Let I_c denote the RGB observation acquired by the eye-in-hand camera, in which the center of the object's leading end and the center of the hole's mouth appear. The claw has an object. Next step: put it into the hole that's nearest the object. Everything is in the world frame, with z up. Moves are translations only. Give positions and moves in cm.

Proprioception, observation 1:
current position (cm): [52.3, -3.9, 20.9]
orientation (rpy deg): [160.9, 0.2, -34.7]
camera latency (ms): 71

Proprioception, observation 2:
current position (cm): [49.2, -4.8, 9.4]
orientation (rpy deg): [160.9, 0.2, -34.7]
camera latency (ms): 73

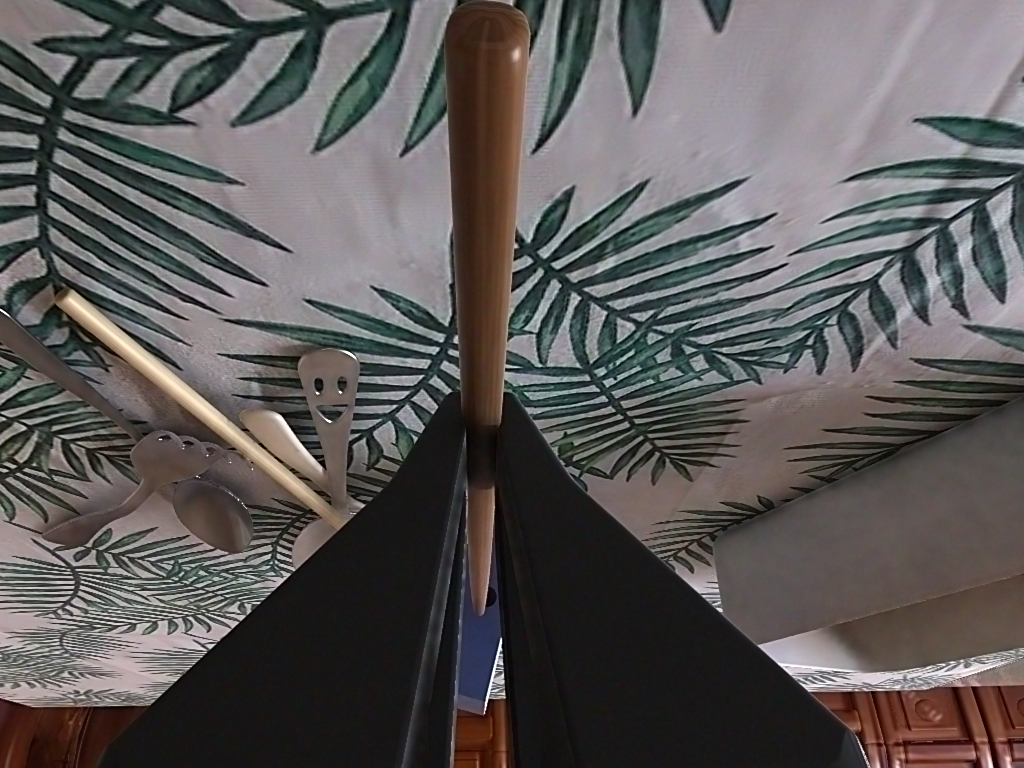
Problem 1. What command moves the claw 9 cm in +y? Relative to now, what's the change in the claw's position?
[0.0, 9.0, 0.0]

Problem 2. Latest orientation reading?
[160.9, 0.2, -34.7]

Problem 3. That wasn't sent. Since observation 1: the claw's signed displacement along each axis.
[-3.1, -0.9, -11.5]
